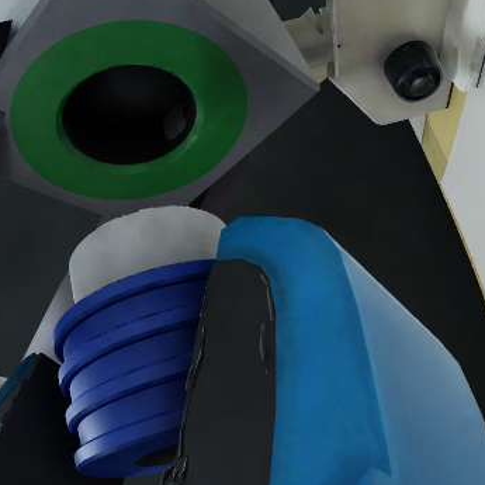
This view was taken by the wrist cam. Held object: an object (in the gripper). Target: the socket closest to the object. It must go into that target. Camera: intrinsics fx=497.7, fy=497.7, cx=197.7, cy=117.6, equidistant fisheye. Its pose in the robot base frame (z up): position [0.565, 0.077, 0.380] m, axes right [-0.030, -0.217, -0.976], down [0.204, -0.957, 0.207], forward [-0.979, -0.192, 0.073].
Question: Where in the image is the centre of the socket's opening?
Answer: (129, 124)
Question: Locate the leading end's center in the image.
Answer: (149, 254)
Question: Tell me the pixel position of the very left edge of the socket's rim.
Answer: (59, 134)
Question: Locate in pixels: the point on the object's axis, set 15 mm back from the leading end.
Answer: (168, 321)
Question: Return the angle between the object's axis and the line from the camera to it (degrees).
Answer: 59
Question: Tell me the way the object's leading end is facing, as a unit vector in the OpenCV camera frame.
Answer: [-0.28, -0.66, 0.70]
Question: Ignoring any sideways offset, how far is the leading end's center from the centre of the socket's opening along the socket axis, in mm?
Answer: 36 mm
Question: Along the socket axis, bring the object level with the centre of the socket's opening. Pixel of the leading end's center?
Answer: (129, 130)
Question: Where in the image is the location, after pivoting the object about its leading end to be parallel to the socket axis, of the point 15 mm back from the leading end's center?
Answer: (161, 322)
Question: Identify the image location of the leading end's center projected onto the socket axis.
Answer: (149, 248)
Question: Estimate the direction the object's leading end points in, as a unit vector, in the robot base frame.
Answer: [-0.81, 0.55, 0.19]
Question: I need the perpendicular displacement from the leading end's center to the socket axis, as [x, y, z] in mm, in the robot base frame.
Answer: [1.0, 1.7, -0.6]
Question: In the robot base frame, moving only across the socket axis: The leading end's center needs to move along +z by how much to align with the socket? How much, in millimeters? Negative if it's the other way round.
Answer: -1
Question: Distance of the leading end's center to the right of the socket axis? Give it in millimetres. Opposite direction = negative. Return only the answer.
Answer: 0
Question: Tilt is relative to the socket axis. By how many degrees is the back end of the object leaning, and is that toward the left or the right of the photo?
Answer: 5°, toward the right.
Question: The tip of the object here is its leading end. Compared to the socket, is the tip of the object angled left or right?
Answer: Left.
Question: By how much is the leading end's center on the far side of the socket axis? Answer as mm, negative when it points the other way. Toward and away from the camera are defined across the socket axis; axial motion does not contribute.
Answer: 2
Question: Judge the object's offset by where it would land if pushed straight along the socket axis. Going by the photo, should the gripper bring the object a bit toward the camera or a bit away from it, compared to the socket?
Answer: A bit toward the camera, 2 mm.
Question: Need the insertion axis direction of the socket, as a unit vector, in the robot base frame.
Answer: [-0.83, 0.54, 0.11]
